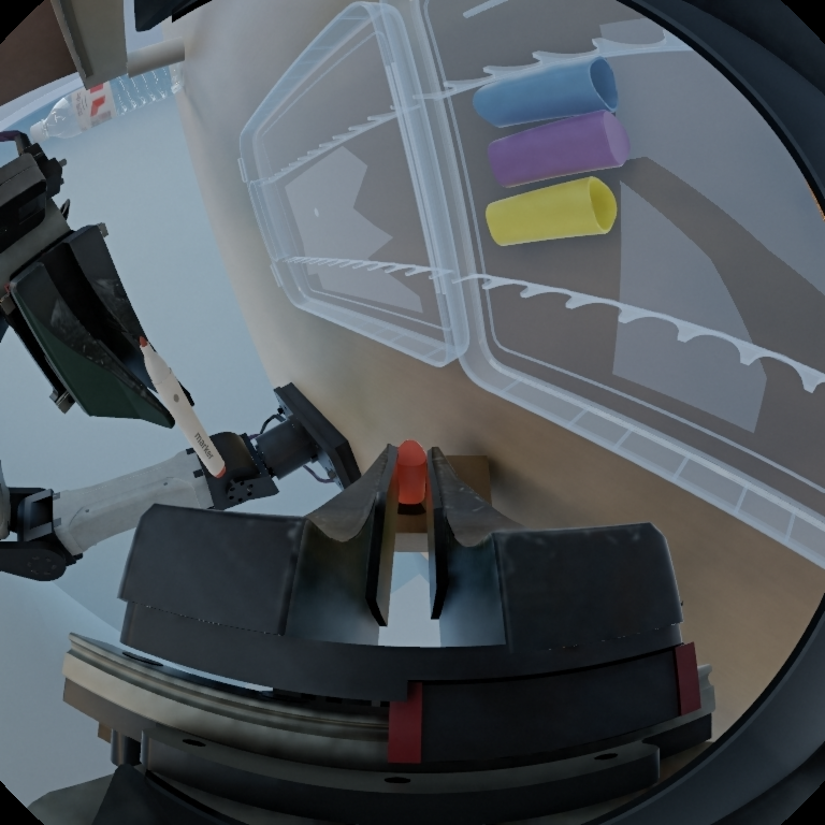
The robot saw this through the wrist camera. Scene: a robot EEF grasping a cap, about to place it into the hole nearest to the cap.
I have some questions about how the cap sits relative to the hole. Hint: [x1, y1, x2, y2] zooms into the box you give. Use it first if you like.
[350, 440, 460, 550]
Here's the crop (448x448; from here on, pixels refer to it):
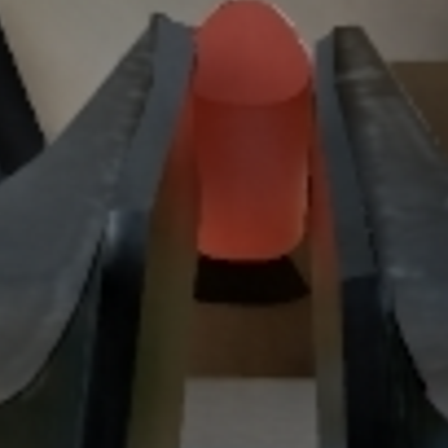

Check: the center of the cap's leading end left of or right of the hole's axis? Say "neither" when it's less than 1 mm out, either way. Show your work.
Leading end at (243, 213), hole at (244, 237)
Gap along the axis ≈ 1.6 mm
Pushed straight in, it lands at (243, 220)
Its miss has a component of 0.7 px left
Scale that way ≈ 9.33 px/mm
Offset = 0.7 / 9.33 = 0.1 mm
So: neither

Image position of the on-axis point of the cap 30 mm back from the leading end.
(245, 67)

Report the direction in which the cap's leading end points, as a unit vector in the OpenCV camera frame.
[-0.01, 0.62, 0.79]

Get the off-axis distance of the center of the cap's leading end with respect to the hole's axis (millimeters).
2.1 mm
